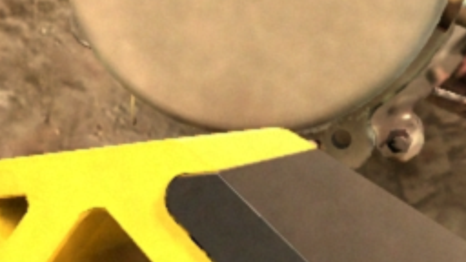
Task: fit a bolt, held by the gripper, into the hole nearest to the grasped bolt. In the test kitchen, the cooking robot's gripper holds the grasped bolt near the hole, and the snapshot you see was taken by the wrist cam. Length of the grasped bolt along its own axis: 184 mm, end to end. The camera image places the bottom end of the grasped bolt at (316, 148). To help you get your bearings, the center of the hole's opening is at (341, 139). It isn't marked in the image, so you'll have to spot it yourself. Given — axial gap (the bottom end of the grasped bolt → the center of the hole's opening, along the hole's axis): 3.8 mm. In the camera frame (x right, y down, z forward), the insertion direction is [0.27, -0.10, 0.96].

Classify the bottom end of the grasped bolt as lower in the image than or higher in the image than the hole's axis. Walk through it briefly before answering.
Leading end at (316, 148), hole at (341, 139)
Gap along the axis ≈ 3.8 mm
Pushed straight in, it lands at (318, 147)
Its miss has a component of 8.7 px toward the bottom of the picture
Scale that way ≈ 3.31 px/mm
Offset = 8.7 / 3.31 = 2.6 mm
Final answer: Lower
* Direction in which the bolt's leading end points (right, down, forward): [0.40, 0.01, 0.92]
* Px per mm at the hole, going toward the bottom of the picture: 3.3
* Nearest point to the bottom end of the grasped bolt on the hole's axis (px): (340, 141)
